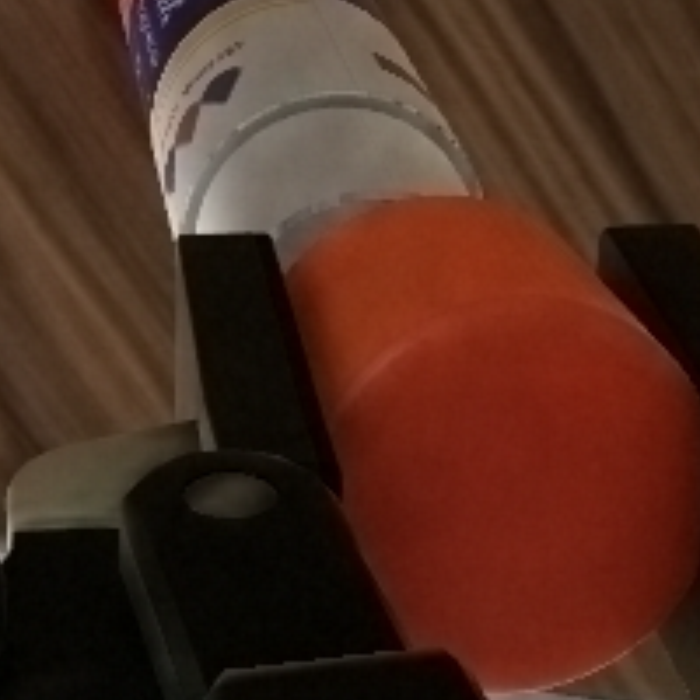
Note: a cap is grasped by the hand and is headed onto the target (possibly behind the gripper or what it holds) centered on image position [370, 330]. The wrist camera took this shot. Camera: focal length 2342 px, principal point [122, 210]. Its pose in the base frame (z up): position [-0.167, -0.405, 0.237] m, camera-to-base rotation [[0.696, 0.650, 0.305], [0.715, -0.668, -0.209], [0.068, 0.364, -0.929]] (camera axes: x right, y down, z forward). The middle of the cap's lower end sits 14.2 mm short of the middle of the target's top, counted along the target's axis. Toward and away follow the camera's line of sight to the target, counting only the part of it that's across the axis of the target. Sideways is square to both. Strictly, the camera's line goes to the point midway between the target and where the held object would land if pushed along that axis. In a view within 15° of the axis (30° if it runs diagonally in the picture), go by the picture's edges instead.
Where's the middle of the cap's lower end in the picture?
[432, 373]
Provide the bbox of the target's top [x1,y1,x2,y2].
[219, 188, 520, 465]
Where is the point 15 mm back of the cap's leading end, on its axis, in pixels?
[478, 445]
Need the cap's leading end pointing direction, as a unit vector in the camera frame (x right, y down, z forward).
[-0.08, -0.25, 0.96]
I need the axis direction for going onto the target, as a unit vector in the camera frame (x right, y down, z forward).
[-0.07, -0.36, 0.93]
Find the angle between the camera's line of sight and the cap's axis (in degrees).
22
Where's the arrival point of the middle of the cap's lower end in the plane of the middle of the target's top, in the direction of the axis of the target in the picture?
[397, 295]
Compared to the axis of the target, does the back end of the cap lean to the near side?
yes
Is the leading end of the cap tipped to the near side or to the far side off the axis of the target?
far side
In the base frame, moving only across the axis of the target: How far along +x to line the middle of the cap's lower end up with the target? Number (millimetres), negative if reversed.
1
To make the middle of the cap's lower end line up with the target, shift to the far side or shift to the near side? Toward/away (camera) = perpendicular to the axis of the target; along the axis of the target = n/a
far side
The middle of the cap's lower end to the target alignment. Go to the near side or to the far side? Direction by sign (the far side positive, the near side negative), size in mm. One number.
2
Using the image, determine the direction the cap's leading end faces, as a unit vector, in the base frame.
[0.08, -0.09, -0.99]
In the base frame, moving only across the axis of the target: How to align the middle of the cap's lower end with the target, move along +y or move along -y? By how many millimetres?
3 mm -y
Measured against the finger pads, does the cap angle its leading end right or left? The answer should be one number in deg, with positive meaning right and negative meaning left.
-1
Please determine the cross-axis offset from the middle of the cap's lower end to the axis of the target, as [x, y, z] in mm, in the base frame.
[0.7, -3.5, 0.0]
